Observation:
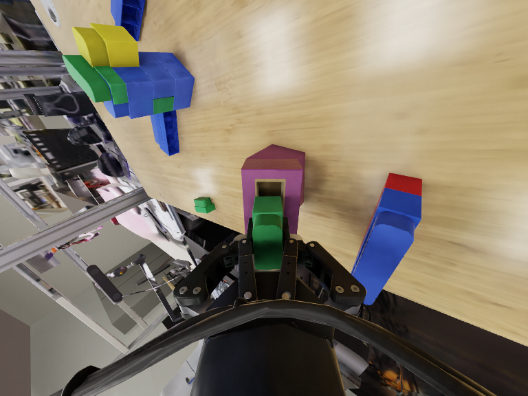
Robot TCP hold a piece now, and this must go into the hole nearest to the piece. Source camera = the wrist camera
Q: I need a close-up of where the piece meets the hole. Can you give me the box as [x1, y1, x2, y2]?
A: [210, 160, 320, 270]
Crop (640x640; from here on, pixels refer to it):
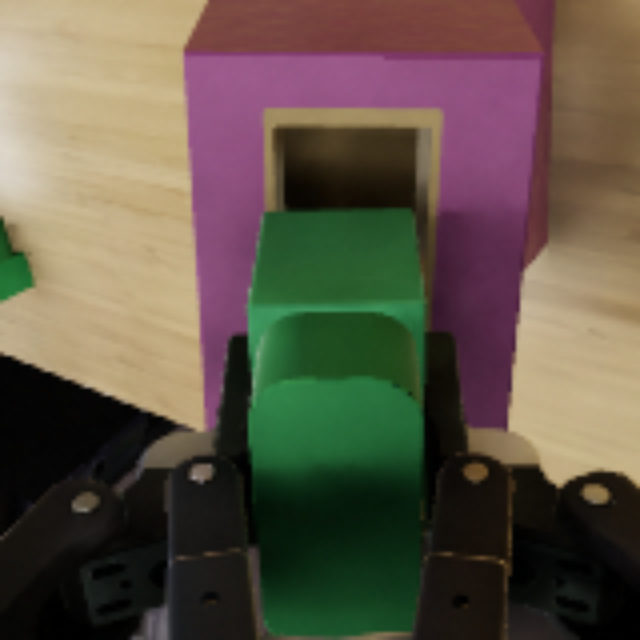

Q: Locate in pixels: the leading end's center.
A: (340,339)

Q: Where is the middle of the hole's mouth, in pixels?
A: (350,265)

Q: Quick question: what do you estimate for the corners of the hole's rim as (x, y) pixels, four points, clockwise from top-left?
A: (272,125), (432,126), (419,389), (278,387)

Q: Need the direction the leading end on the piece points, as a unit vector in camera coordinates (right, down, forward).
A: [0.03, -0.44, 0.90]

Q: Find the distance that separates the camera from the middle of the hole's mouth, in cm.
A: 22.1 cm

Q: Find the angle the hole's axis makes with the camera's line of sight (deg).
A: 29

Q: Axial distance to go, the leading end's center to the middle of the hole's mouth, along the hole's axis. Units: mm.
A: 2.9 mm

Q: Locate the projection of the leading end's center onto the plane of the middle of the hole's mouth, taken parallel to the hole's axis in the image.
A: (340,331)

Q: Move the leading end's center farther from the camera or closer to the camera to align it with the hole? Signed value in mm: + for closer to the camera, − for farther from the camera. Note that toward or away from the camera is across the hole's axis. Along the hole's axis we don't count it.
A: +16.8
